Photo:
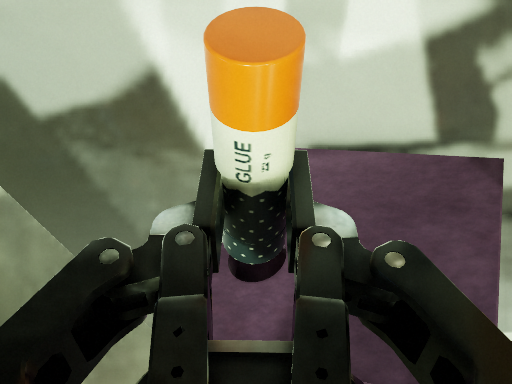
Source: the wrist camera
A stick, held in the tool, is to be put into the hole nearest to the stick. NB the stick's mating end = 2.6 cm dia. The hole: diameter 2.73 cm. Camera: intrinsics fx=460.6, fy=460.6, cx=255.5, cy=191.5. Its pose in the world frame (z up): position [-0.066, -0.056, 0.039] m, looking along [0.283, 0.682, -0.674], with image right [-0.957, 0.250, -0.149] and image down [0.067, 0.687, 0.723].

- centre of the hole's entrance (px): (256, 256)
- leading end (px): (253, 237)
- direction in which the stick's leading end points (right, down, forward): [0.01, 0.62, 0.78]
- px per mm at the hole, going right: 2.2
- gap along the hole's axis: 20.9 mm
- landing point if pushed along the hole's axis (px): (265, 266)
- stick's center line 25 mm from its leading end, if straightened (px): (237, 195)
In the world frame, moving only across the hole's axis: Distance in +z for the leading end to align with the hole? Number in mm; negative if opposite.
-5.5
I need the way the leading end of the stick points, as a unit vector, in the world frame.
[0.26, 0.96, -0.08]
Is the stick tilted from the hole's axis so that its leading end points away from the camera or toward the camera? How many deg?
away, 11°
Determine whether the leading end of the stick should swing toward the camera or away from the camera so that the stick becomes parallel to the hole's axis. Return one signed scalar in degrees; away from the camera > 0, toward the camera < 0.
-11
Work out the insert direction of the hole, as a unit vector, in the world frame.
[0.00, 1.00, 0.00]
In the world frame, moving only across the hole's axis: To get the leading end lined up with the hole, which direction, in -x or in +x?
+x
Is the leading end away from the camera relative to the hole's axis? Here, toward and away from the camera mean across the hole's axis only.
no
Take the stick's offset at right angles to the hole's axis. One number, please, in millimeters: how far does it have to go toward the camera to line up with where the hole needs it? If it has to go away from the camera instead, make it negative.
-7.2 mm
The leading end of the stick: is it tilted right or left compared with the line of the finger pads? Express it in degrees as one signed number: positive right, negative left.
1
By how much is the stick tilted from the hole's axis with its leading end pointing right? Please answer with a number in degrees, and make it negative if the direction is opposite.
-11
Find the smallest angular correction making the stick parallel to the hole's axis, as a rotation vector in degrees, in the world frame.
[5, 0, 15]
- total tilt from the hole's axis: 16°
